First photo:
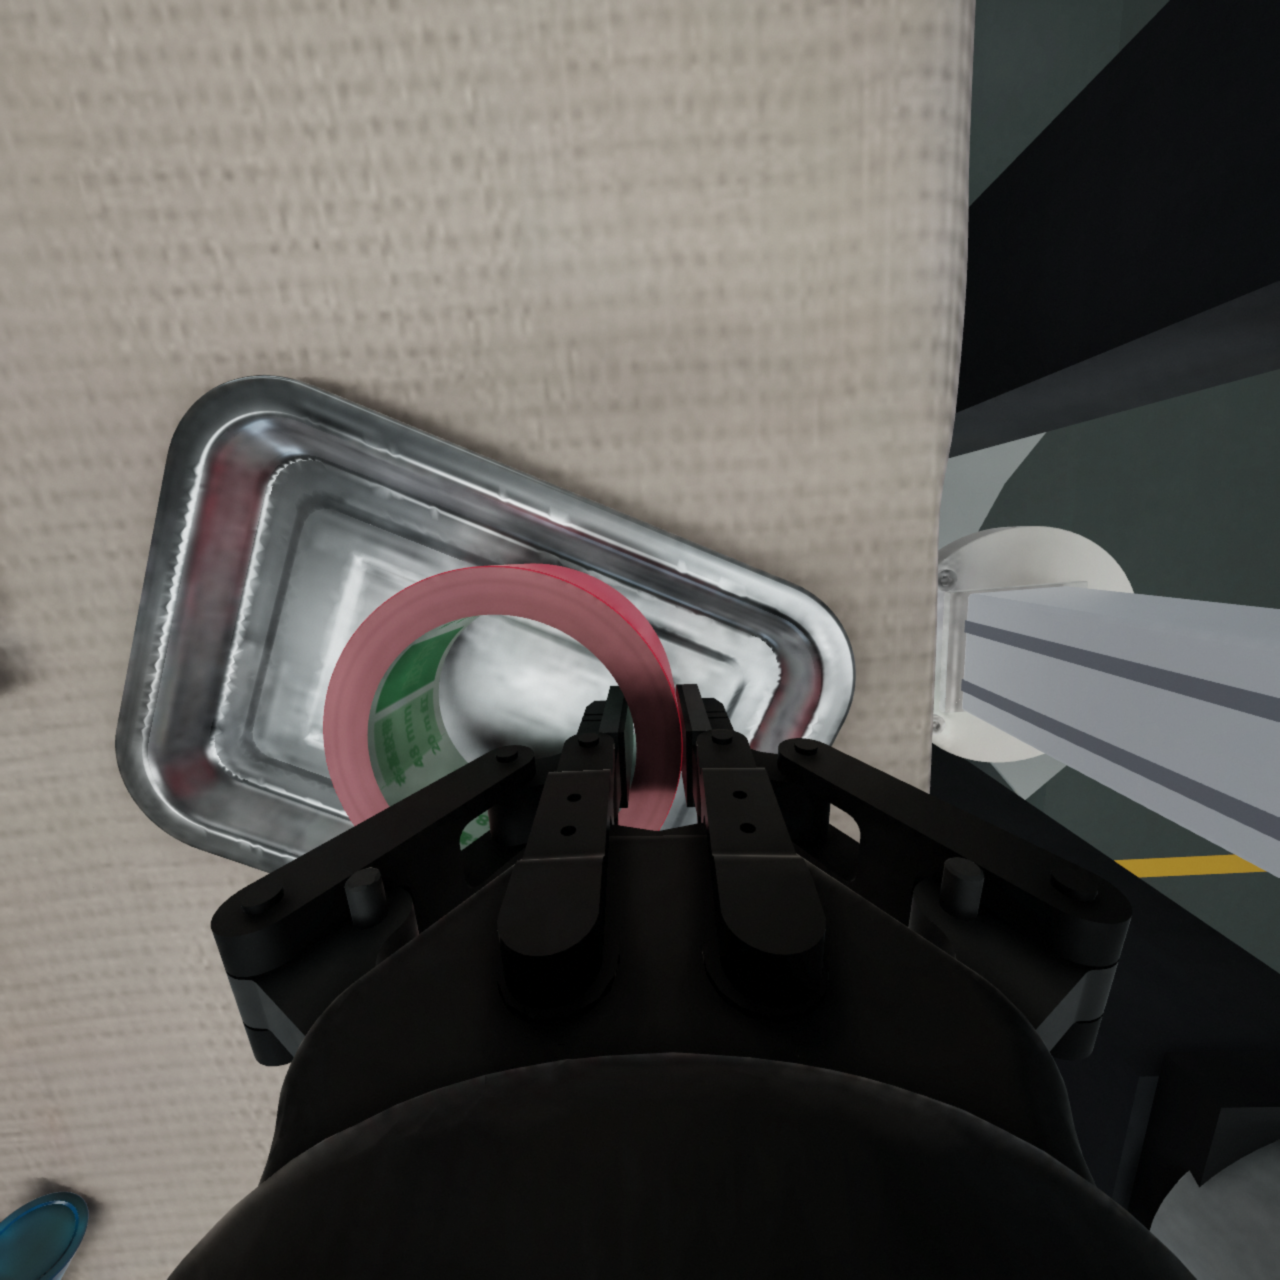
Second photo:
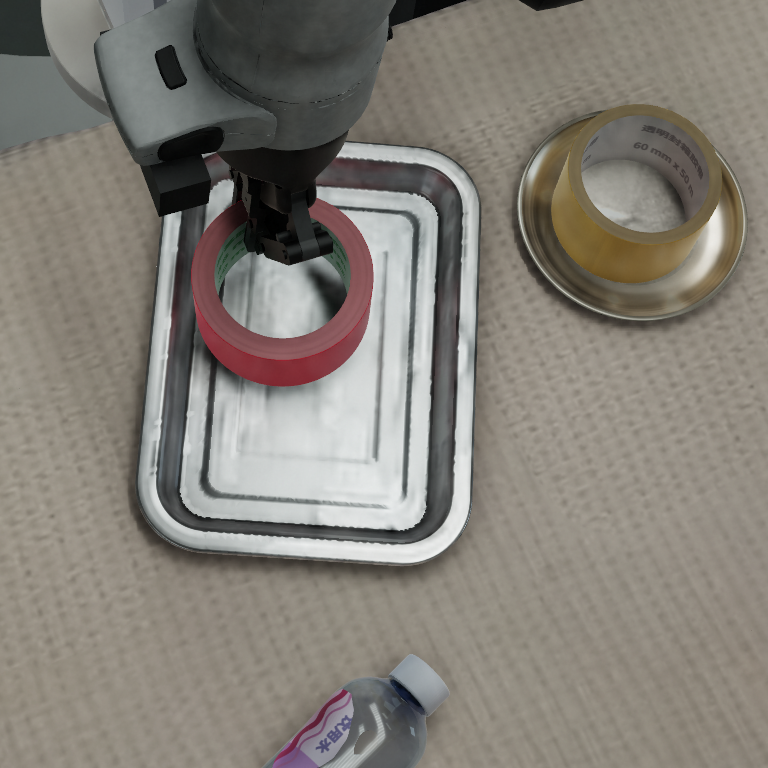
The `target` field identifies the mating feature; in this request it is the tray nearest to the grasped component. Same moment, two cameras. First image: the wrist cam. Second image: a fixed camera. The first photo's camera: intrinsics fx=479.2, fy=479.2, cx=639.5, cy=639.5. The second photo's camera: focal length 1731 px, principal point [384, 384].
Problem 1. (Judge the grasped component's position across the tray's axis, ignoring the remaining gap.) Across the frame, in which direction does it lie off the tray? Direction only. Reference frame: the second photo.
left
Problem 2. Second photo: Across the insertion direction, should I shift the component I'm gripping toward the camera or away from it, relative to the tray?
I should shift it toward the camera.
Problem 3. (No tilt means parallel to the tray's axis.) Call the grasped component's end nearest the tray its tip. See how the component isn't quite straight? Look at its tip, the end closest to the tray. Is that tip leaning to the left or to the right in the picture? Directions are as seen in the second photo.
Right
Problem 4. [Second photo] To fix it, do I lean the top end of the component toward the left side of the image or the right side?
Right side
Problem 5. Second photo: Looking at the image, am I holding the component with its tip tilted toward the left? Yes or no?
No
